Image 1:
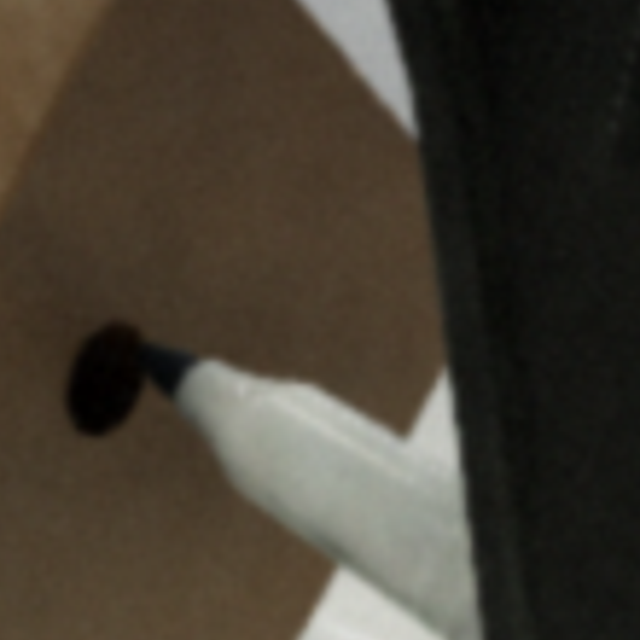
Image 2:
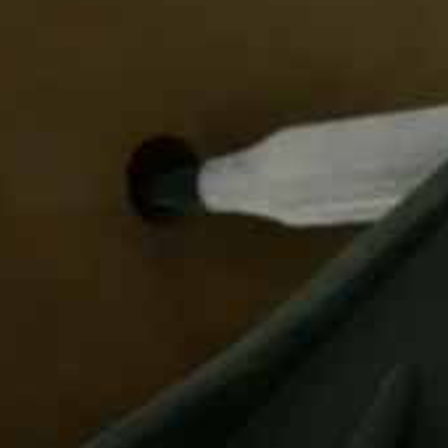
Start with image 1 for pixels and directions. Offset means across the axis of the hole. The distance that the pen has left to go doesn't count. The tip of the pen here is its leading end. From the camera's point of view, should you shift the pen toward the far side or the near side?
The near side

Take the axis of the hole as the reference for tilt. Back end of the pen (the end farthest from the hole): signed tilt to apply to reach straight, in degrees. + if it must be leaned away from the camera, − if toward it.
8°

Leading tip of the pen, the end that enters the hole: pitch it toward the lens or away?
Toward the lens

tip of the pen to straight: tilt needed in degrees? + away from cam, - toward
-8°

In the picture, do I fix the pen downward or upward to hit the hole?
Fix it downward in the picture.

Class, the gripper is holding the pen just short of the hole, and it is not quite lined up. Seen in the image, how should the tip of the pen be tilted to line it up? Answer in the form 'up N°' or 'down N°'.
down 12°

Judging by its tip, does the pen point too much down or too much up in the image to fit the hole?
up
